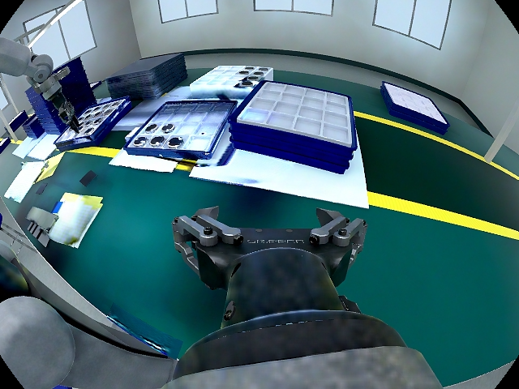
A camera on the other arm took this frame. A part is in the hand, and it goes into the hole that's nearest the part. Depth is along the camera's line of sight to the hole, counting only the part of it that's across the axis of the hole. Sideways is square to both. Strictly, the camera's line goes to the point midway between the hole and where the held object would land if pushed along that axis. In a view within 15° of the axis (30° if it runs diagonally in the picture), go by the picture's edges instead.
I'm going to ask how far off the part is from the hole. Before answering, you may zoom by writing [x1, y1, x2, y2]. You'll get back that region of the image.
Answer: [30, 80, 130, 180]
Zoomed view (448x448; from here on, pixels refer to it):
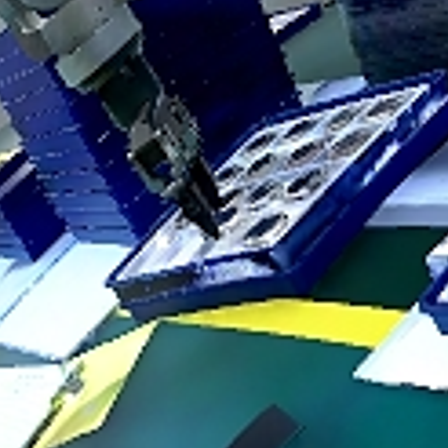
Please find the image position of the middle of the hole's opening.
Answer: [223, 237]
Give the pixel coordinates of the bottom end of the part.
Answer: [224, 229]
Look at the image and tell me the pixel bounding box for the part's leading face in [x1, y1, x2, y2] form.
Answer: [204, 216, 244, 243]
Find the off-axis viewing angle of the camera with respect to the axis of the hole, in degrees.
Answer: 72°
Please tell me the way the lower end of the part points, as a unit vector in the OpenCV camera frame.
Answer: [-0.14, 0.66, 0.74]
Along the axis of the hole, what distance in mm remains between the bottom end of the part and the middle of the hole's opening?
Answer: Hard to tell at this size: about 0 to 24 mm. A closer look would help.
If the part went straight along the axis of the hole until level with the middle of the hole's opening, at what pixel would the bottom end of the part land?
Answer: [225, 231]
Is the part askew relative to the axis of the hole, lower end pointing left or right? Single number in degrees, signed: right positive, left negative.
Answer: -8
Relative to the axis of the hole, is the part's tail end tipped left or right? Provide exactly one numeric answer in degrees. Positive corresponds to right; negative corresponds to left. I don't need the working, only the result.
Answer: 8
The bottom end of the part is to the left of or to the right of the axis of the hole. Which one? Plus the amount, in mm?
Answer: Can't tell exactly from this view: probably between 8.0 mm left and 6.0 mm right. A closer look or another angle would help.
